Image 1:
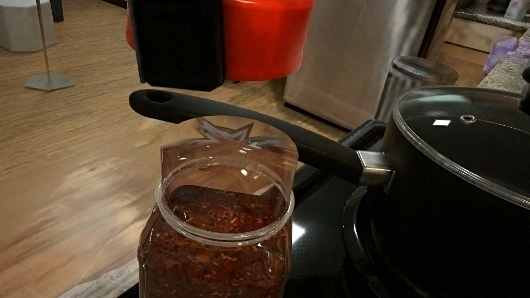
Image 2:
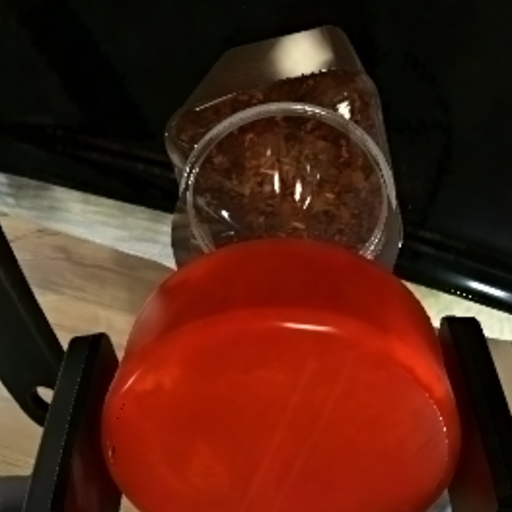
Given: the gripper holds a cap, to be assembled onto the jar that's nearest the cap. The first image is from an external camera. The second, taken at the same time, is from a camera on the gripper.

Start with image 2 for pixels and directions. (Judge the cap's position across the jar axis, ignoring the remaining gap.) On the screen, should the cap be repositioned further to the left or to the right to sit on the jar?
It should be repositioned further to the left.
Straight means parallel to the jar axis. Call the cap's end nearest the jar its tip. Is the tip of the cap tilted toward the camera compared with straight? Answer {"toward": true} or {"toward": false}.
{"toward": false}
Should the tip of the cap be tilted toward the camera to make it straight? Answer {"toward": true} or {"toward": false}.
{"toward": true}
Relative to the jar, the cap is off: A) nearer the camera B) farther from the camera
B
